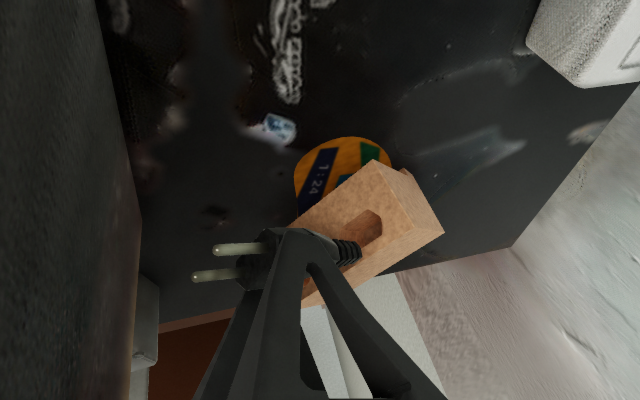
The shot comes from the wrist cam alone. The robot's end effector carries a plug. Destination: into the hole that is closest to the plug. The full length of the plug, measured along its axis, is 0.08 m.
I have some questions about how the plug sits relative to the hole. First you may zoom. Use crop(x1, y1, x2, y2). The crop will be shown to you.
crop(210, 120, 460, 370)
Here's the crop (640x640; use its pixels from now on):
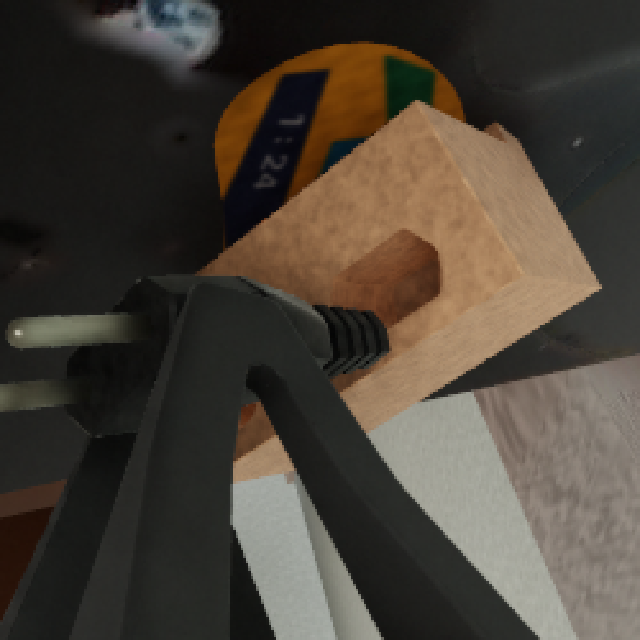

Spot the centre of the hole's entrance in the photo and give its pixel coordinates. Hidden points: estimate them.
(384, 286)

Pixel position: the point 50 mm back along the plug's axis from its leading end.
(160, 355)

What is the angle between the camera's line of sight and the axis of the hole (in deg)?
27.6 degrees

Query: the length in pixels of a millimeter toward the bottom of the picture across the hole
5.1

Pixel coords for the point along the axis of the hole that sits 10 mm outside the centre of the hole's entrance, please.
(359, 283)

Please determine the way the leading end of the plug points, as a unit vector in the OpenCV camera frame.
[0.72, 0.05, 0.69]

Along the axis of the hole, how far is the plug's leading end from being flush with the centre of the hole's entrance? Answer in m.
0.0016 m

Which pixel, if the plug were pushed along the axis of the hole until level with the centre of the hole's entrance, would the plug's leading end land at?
(372, 339)

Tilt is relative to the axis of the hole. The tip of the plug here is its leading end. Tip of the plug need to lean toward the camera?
No

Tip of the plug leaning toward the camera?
Yes

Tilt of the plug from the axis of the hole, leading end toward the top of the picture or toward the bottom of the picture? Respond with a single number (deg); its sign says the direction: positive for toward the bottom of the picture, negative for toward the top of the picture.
-3.8

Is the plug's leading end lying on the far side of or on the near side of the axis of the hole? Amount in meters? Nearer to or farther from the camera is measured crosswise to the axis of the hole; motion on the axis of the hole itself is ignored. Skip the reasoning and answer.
Far side, 0.0021 m
